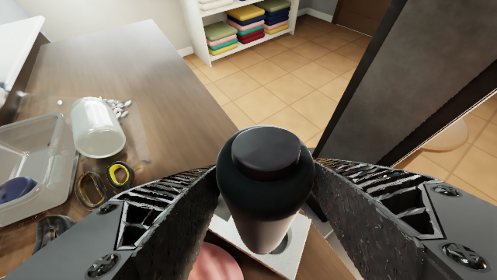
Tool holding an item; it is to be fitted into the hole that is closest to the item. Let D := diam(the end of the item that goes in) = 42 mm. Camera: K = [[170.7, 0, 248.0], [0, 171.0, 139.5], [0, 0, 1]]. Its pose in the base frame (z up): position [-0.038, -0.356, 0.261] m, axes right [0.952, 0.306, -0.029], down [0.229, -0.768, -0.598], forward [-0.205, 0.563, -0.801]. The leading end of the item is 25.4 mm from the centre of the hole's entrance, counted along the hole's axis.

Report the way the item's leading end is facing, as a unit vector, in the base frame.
[0.04, -0.11, -0.99]
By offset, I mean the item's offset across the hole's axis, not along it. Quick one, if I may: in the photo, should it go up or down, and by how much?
Up, 5 mm
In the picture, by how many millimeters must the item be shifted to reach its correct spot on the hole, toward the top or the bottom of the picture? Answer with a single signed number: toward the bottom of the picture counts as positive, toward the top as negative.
-5 mm
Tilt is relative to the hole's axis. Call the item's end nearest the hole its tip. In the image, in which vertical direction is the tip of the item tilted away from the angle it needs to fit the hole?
Down
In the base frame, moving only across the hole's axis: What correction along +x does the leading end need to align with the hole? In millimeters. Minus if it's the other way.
12
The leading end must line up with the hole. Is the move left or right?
Right
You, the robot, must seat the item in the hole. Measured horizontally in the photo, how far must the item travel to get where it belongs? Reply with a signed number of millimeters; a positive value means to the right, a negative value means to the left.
+14 mm
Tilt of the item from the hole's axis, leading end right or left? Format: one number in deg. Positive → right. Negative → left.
1
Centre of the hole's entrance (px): [272, 231]
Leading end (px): [260, 232]
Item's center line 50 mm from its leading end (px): [261, 214]
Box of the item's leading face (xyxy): [242, 213, 279, 254]
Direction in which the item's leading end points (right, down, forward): [0.04, 0.69, 0.73]
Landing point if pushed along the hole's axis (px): [260, 236]
